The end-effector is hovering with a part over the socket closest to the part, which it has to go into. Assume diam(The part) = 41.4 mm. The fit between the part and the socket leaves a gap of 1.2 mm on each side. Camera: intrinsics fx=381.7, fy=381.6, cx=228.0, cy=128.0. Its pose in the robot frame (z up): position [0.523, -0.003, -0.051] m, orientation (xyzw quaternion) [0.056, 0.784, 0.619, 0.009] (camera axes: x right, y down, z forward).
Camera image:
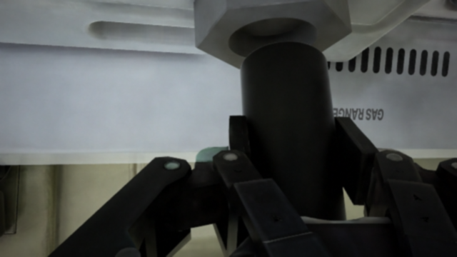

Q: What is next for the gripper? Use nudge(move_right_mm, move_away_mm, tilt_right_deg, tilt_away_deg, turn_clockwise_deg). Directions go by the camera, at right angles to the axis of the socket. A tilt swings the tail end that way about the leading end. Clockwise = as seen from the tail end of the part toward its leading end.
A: nudge(-3.7, 0.8, 1, 14, 0)
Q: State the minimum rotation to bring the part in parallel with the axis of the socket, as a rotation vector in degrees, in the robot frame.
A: [-14, -1, 0]
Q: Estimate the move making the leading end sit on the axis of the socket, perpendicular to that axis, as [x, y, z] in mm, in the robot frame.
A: [3.6, 1.1, 0.0]
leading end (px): [282, 67]
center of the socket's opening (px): [272, 40]
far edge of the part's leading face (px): [284, 90]
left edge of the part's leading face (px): [240, 71]
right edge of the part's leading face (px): [326, 62]
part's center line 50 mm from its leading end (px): [291, 165]
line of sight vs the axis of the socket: 64 degrees
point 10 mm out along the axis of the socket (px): [274, 59]
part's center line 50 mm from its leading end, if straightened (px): [292, 171]
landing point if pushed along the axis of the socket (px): [280, 39]
